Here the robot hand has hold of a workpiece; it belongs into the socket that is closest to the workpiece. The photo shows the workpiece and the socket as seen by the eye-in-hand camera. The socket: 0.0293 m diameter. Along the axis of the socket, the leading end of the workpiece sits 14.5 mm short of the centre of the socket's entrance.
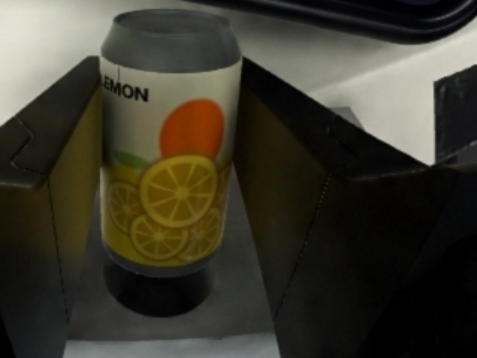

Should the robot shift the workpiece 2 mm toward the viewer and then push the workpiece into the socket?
Not yet. That move goes the wrong way. Tilt the workpiece's back end 2° to the right and 12° toward the viewer, pivoting on its leading end. Move the workpiece 2 mm away from the viewer. Then push it straight in.
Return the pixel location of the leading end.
(161, 240)
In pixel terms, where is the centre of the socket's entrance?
(159, 270)
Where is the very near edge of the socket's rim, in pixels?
(153, 317)
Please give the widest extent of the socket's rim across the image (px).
112
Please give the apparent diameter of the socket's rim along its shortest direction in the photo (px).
88
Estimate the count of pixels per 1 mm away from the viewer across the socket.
3.0
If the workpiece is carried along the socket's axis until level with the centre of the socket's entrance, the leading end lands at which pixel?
(157, 275)
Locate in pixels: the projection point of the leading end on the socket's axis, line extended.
(163, 234)
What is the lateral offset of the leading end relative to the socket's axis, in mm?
2
